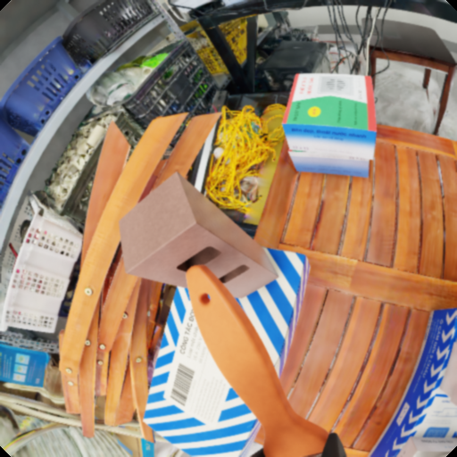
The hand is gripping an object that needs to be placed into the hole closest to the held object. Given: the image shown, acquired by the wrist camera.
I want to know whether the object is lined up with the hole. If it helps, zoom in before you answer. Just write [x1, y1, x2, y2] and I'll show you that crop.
[80, 210, 290, 420]
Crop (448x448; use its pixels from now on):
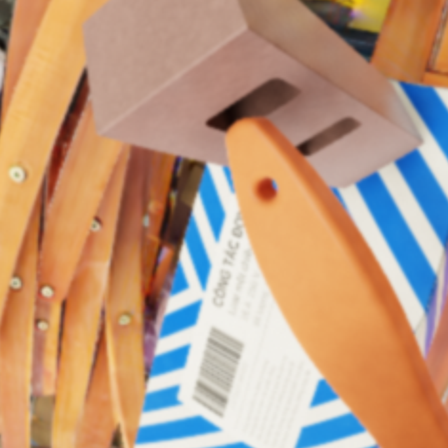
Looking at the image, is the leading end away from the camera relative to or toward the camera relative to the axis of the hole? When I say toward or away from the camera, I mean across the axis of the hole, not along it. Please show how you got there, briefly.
Leading end at (243, 120), hole at (253, 108)
Gap along the axis ≈ 2.7 mm
Pushed straight in, it lands at (239, 109)
Its miss has a component of 3.0 px toward the camera
Scale that way ≈ 2.09 px/mm
Offset = 3.0 / 2.09 = 1.4 mm
Final answer: toward
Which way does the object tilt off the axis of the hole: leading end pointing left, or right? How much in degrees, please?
left, 5°
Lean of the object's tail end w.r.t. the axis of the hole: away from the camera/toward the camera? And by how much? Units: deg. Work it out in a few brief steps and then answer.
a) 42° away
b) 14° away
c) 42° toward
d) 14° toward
If it were straight, the object would be seen about 64° from end-on
It's seen about 78° from end-on
Its tail end leans 78 - 64 = 14° away from the camera, so its leading end points toward the camera
Final answer: b
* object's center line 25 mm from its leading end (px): (296, 226)
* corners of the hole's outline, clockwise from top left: (201, 124), (275, 75), (304, 91), (235, 135)
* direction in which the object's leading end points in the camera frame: [-0.46, -0.84, 0.29]
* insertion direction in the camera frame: [-0.38, -0.76, 0.52]
